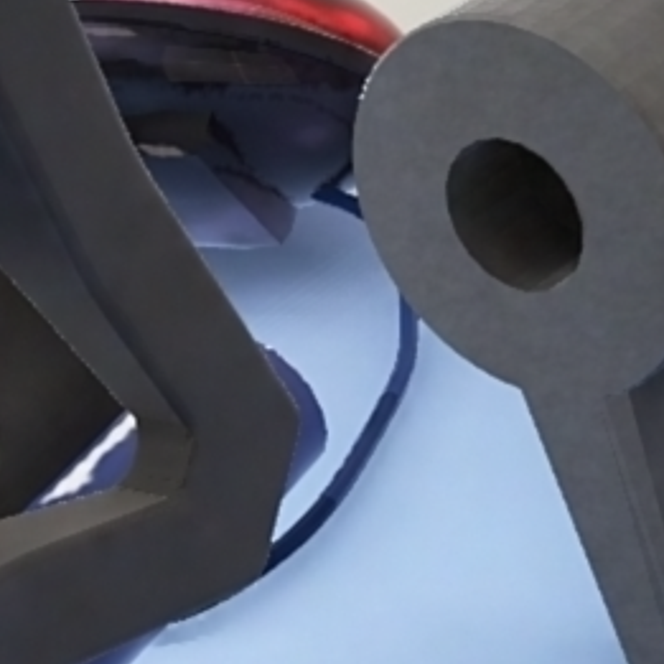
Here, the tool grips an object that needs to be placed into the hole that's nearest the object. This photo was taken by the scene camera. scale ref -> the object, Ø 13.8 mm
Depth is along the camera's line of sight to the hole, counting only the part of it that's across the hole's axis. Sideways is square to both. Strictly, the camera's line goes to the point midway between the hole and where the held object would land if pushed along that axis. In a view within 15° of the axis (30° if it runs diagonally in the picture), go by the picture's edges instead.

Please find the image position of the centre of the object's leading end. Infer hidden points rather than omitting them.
(266, 391)
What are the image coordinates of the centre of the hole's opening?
(512, 216)
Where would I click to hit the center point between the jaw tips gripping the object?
(189, 497)
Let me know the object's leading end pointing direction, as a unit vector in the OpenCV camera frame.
[0.59, -0.59, 0.55]
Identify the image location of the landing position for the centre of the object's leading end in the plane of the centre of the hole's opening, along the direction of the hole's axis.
(501, 229)
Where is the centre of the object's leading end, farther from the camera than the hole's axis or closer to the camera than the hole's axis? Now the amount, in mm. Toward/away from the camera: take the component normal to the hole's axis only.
Farther, 2.2 mm
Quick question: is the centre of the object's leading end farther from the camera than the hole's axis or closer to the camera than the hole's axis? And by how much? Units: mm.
Farther, 2.2 mm
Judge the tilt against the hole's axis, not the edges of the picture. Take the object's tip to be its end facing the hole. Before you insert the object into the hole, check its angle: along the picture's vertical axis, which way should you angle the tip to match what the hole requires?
Down
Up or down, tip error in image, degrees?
Up 9°
